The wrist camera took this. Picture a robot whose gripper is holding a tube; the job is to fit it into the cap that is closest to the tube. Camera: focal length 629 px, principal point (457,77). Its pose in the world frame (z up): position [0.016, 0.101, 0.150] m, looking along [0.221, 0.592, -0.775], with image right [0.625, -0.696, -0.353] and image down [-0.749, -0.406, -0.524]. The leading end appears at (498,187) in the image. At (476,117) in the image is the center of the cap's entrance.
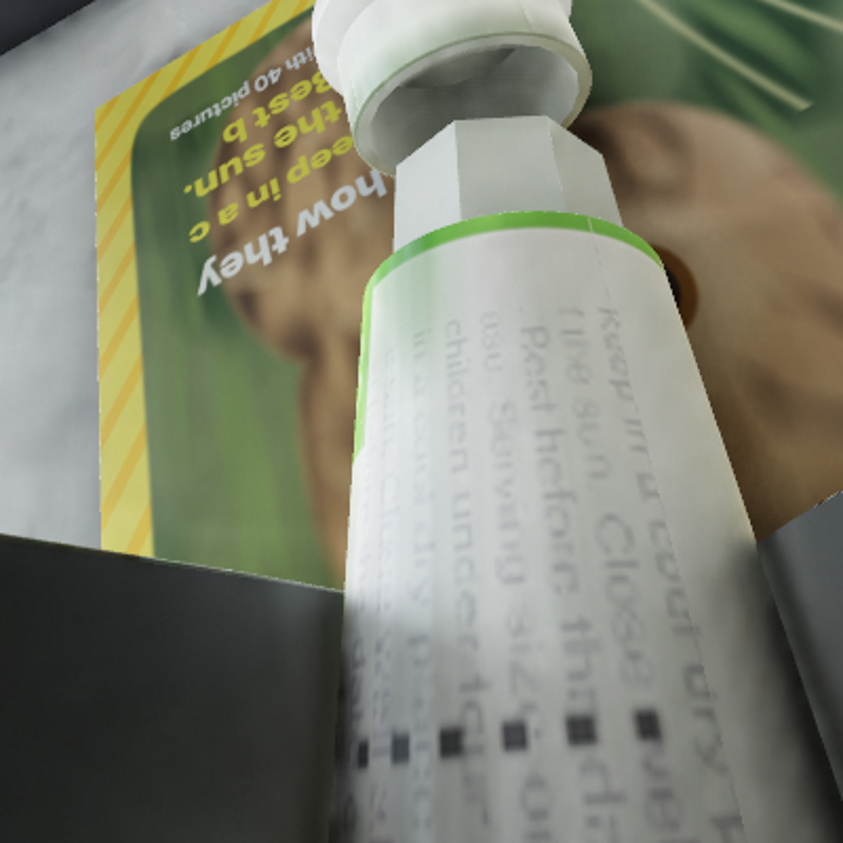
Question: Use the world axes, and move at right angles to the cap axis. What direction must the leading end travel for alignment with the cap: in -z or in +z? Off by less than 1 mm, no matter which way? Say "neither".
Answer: +z

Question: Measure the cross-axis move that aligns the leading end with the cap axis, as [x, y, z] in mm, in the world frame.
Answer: [0.4, -0.3, 2.4]

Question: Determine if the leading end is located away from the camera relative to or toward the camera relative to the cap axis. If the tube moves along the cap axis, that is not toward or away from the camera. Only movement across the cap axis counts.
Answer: Away

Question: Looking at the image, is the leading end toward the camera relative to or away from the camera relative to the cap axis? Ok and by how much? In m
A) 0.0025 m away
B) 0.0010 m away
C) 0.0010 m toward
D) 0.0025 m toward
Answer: A

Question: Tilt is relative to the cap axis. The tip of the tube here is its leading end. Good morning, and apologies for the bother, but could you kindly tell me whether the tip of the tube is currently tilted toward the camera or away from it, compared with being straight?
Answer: Away

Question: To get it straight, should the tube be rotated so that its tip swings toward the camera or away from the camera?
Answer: Toward the camera

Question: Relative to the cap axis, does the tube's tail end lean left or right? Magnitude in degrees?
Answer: Left, 9 degrees

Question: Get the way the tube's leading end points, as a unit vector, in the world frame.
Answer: [0.63, 0.75, -0.22]
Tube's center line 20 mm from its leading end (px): (521,364)
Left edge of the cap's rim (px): (373,152)
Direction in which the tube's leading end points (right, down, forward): [-0.05, -0.66, 0.75]
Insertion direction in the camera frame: [-0.25, -0.76, 0.59]
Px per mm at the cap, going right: 8.5

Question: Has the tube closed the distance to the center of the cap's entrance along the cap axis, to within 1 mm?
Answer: No
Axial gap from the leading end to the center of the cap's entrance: 0.0082 m
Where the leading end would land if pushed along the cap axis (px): (478,128)
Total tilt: 16 degrees
